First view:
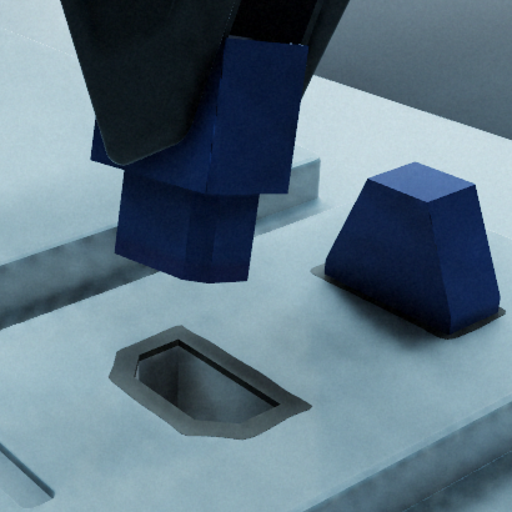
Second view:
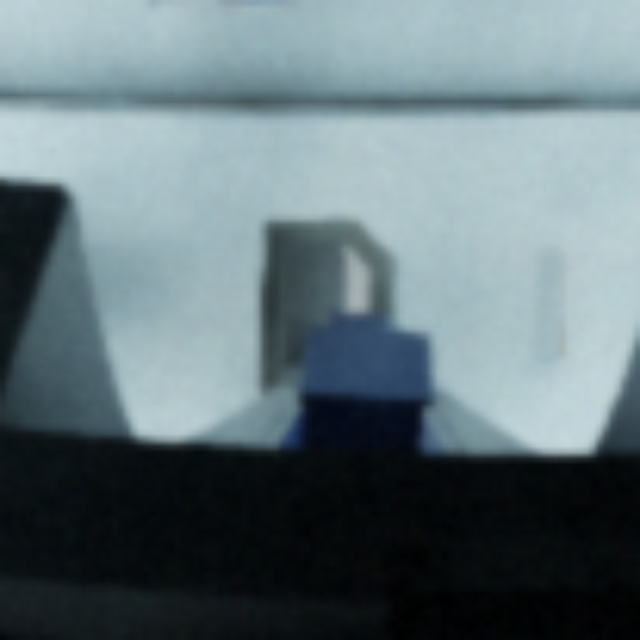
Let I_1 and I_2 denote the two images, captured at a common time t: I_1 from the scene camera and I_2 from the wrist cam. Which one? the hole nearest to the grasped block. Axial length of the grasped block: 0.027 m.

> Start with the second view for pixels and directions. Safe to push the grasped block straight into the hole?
No. Swing the grasped block's tail end 15° to the right and 7° toward the top of the picture, pivoting on its leading end. Shift the grasped block 0.36 cm toward the top of the picture. Then slide it straight in.
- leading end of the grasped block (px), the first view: (173, 265)
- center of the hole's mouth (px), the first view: (195, 383)
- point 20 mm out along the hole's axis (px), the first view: (198, 232)
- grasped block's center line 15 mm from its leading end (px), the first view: (190, 137)
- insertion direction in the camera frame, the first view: [0.04, 0.90, 0.43]
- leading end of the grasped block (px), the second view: (364, 382)
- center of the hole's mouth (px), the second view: (327, 318)
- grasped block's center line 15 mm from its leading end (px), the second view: (362, 442)
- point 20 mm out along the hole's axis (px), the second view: (372, 365)
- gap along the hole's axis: 1.46 cm
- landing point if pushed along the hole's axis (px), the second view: (331, 347)
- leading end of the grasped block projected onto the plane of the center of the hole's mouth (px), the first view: (172, 372)
